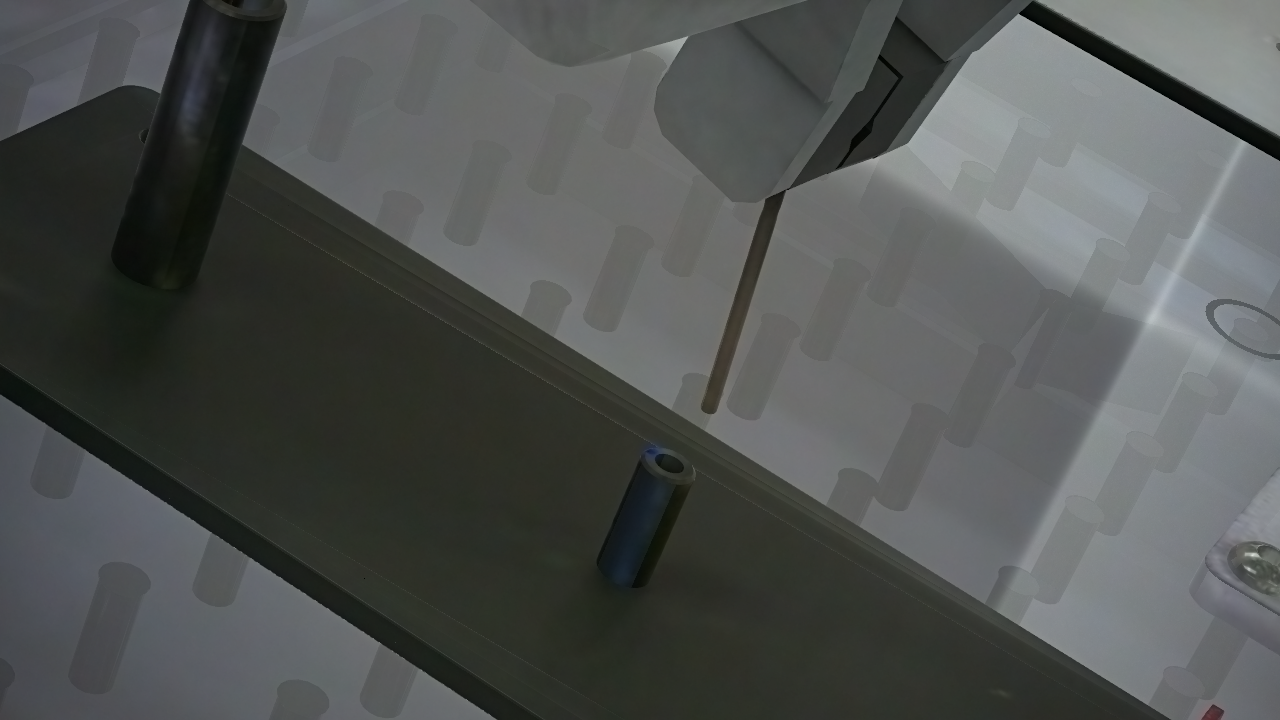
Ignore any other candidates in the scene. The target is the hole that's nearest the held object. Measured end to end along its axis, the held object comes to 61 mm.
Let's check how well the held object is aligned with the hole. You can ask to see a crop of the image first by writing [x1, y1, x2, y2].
[530, 200, 860, 530]
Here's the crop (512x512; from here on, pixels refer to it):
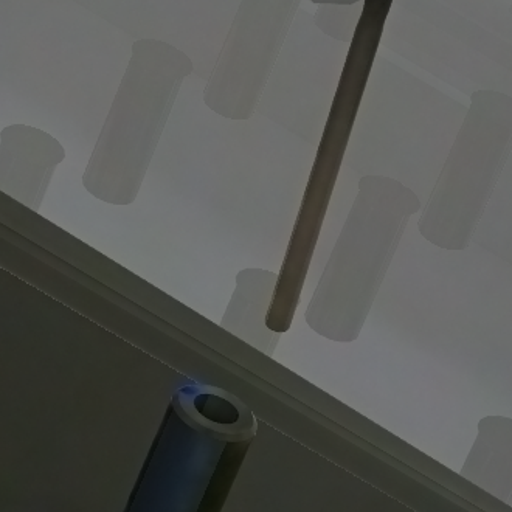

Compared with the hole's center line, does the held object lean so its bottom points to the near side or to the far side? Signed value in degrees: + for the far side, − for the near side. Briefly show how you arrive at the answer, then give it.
Bottom at [276, 326]
20 mm back along its center line: [348, 98]
If it were straight, that would be at [369, 113]
The difference has a component of 6.6 px to the far side
At about 6.42 px/mm, that's 6.6 / 6.42 = 1.0 mm
Its top leans asin(1.0 / 20) = 3° that way, so its bottom points to the near side
=> -3

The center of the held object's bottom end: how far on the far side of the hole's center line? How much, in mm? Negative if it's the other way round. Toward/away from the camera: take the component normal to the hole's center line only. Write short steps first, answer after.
Bottom at [276, 326], hole at [216, 409]
Gap along the axis ≈ 7.2 mm
Pushed straight in, it lands at [244, 400]
Its miss has a component of 19.2 px to the far side
Scale that way ≈ 6.93 px/mm
Offset = 19.2 / 6.93 = 2.8 mm
=> 2.8

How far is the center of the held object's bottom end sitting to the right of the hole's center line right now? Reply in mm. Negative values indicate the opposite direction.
1.7
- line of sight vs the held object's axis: 62°
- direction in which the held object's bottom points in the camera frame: [-0.26, 0.85, 0.46]
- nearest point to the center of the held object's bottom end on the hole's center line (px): [248, 334]
